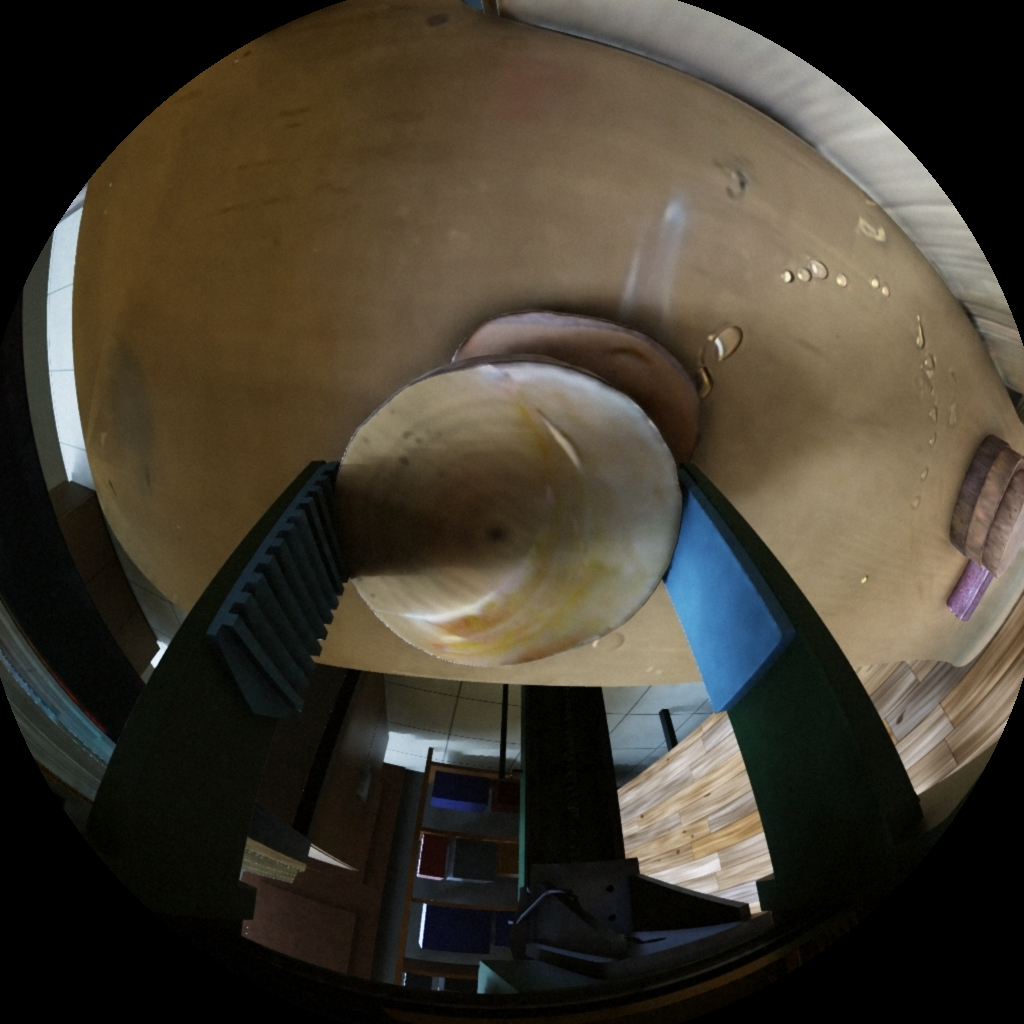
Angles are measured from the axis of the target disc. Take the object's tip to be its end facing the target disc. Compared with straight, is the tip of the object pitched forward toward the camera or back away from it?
The tip is pitched back away from the camera.
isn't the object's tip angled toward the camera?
no
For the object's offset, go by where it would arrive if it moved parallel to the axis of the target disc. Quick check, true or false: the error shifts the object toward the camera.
False
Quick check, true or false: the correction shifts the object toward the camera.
True
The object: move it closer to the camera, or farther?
Closer
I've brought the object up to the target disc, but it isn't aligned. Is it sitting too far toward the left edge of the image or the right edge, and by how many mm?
The left edge, 20.6 mm
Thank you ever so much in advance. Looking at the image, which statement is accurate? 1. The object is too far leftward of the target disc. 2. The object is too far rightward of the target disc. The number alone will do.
1
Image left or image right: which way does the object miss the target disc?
Image left
